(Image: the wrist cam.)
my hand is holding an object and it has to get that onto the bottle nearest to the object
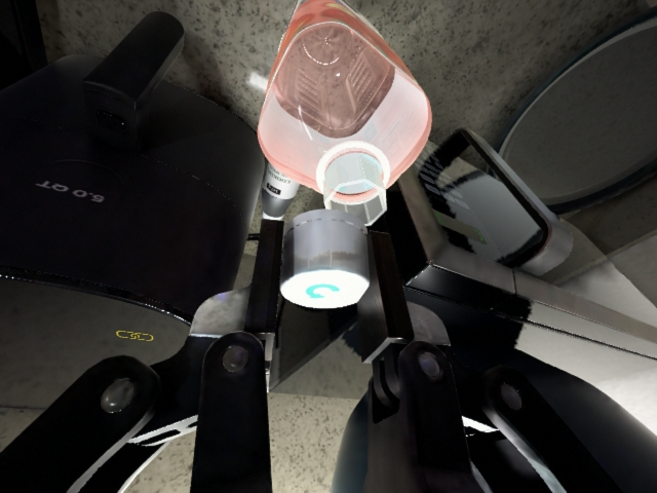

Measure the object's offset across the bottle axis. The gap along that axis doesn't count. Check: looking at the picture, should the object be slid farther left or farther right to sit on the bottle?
Farther right
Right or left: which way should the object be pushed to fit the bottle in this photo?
It should be pushed to the right.
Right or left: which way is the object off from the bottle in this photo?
It's off to the left.
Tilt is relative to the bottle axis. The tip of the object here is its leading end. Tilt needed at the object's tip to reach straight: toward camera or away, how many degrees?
Away, 7.3°
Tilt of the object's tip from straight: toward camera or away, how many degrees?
Toward, 7.3°
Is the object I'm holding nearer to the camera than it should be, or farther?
It's farther than it should be.
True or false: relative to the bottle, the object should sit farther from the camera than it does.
False
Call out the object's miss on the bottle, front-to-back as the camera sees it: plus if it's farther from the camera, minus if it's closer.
+3.4 mm
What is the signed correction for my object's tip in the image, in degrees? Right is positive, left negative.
-3.0°
